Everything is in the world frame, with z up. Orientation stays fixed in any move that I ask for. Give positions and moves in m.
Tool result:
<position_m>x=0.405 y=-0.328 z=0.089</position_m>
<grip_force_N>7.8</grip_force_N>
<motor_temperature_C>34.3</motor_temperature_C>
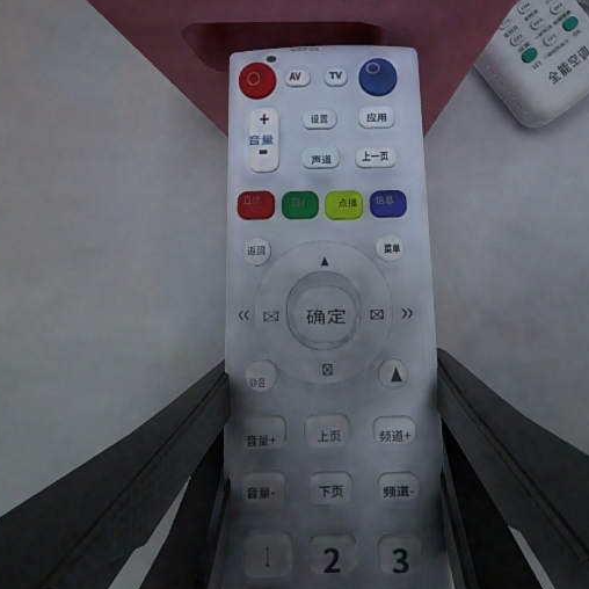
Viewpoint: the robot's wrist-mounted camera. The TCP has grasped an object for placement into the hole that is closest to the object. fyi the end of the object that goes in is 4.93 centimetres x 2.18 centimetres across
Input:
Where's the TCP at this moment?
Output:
x=0.405 y=-0.328 z=0.089
